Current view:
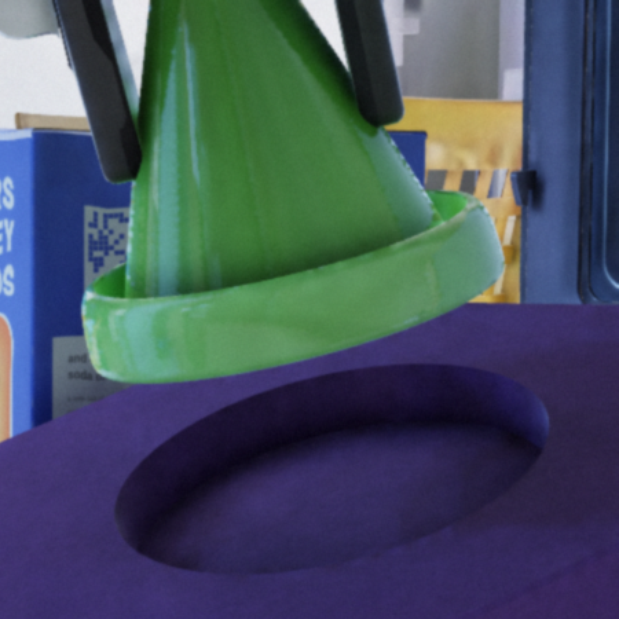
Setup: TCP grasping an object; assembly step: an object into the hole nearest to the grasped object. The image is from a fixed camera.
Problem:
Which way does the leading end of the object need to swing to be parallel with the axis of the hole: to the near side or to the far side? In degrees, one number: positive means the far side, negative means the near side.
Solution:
11
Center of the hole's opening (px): [328, 462]
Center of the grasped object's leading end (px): [299, 318]
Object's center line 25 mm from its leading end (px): [262, 173]
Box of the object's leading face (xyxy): [95, 256, 506, 386]
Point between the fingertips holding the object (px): [256, 149]
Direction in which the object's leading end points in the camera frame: [0.25, 0.94, 0.22]
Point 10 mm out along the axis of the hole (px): [315, 410]
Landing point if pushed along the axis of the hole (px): [334, 463]
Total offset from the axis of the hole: 1 mm
